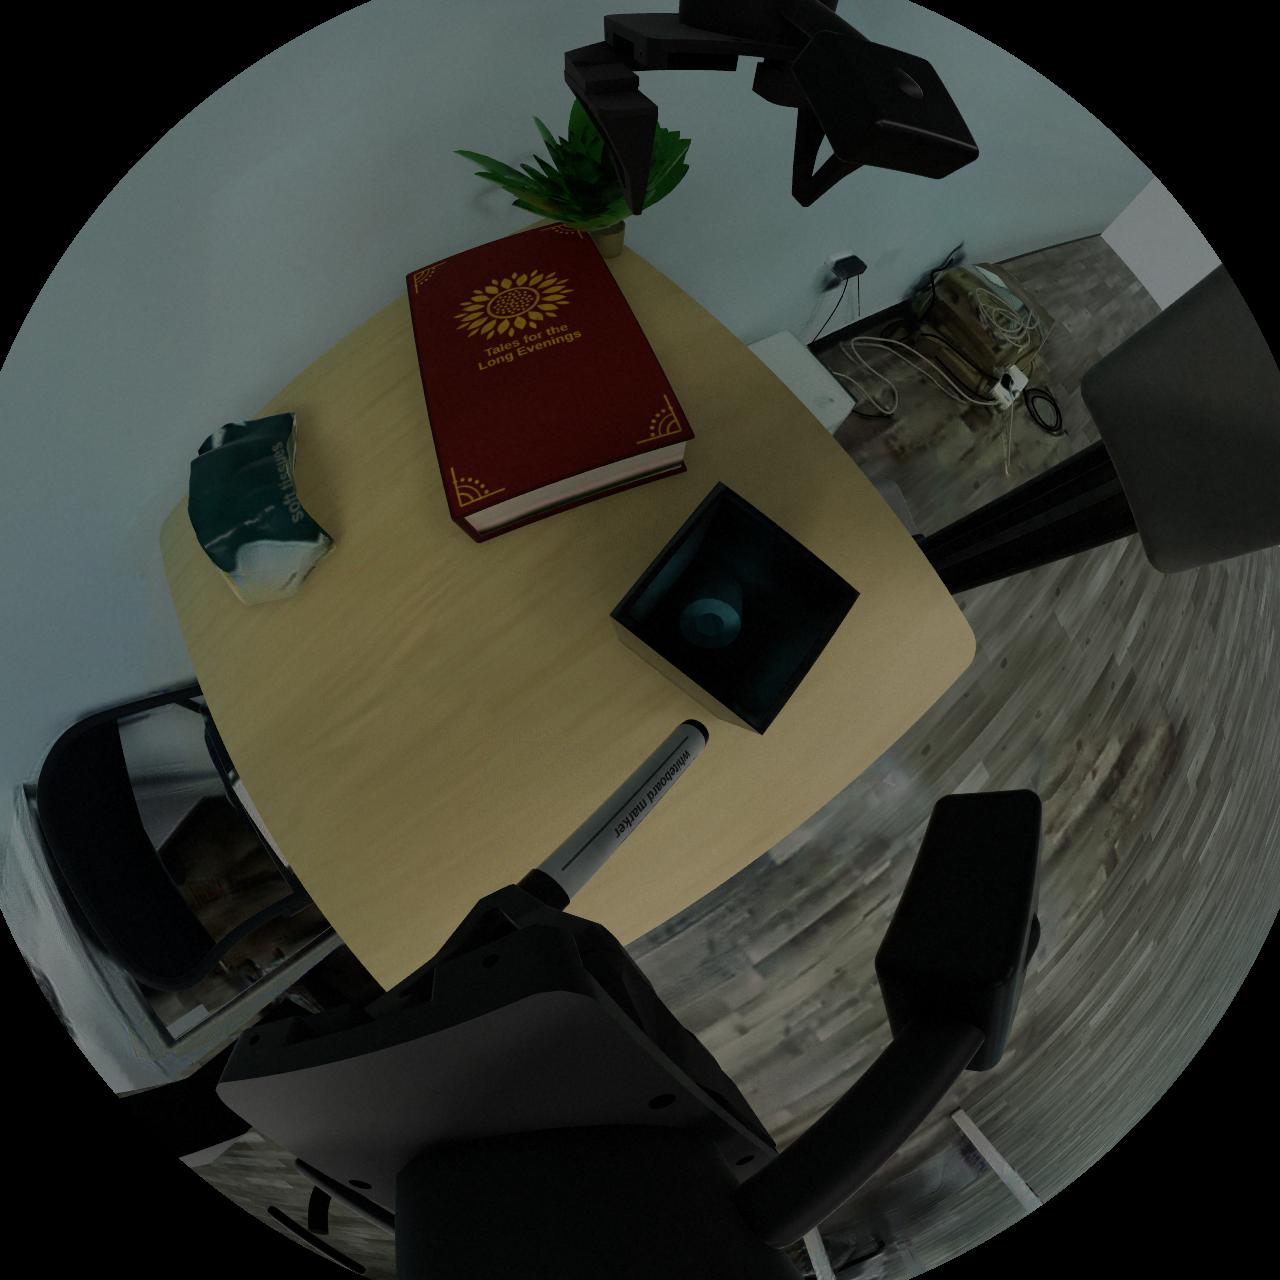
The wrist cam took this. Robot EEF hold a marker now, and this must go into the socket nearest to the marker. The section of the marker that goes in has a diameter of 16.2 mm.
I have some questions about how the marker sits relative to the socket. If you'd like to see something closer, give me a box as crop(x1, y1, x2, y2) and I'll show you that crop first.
crop(490, 580, 810, 900)
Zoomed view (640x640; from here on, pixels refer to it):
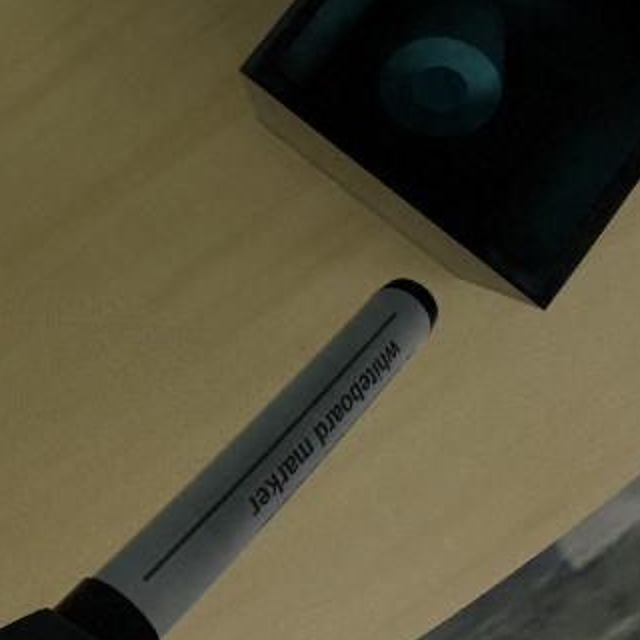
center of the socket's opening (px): (440,89)
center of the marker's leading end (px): (412,302)
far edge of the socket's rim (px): (437,111)
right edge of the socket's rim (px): (467,93)
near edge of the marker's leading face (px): (418,279)
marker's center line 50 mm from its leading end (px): (295,432)
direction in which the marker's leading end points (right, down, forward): [0.55, -0.39, 0.74]
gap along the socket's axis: 90.7 mm
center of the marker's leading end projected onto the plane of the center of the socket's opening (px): (445,82)
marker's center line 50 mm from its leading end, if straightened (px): (382,481)
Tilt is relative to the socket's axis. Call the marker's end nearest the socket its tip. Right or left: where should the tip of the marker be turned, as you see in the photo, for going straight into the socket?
left
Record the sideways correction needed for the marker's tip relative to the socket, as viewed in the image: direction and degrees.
Left, 22°
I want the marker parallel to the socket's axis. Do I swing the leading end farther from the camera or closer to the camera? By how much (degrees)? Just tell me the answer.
closer, 8 deg
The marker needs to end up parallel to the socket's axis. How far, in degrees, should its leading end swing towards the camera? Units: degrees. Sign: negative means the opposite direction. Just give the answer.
8
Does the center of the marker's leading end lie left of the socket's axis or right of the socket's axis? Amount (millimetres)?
right, 1.2 mm
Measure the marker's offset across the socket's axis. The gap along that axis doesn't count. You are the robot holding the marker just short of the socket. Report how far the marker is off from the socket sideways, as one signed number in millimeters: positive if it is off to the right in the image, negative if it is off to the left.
+1.2 mm
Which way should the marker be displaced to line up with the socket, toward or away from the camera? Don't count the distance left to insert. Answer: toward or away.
away
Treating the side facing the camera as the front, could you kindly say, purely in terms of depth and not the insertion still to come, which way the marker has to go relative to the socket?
Toward the back
